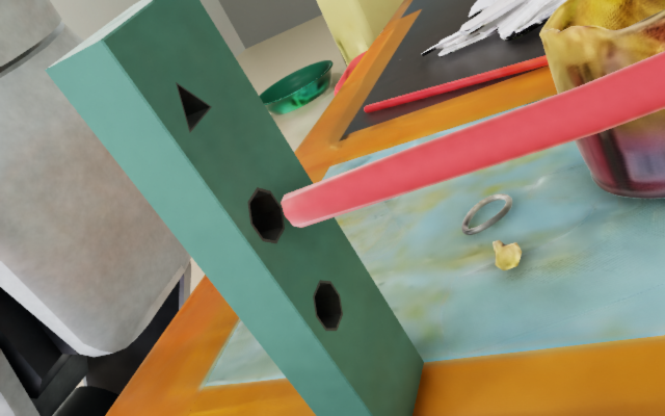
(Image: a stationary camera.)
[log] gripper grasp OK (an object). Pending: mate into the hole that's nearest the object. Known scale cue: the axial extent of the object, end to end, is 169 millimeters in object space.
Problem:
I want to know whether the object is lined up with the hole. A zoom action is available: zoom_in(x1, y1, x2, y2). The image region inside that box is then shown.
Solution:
zoom_in(190, 130, 360, 300)
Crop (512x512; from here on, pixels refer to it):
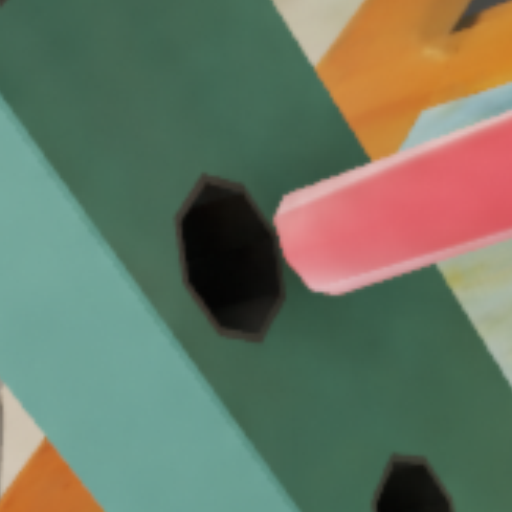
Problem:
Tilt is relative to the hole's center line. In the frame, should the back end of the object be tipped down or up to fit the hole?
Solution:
down
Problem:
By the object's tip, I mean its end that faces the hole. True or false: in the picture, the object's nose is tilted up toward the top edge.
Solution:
False
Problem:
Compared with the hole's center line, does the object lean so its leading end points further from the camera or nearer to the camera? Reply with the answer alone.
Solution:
further
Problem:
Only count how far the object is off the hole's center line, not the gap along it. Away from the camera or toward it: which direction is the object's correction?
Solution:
Away from the camera.
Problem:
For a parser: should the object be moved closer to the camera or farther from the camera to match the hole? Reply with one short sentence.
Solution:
It should be moved farther from the camera.
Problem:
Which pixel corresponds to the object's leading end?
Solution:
(306, 247)
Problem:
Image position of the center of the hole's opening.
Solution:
(232, 258)
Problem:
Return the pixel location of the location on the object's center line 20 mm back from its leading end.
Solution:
(493, 173)
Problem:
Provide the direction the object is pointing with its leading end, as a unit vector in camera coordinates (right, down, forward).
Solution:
[-0.79, 0.30, 0.54]
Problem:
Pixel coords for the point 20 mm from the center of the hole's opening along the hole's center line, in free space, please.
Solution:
(419, 207)
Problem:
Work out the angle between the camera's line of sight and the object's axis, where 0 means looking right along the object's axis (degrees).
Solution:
54°
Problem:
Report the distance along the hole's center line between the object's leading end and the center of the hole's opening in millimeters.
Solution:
8.9 mm
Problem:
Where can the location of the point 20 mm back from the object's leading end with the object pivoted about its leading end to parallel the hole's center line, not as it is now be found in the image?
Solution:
(505, 193)
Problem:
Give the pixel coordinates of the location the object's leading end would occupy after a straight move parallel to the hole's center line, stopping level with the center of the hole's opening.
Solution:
(225, 269)
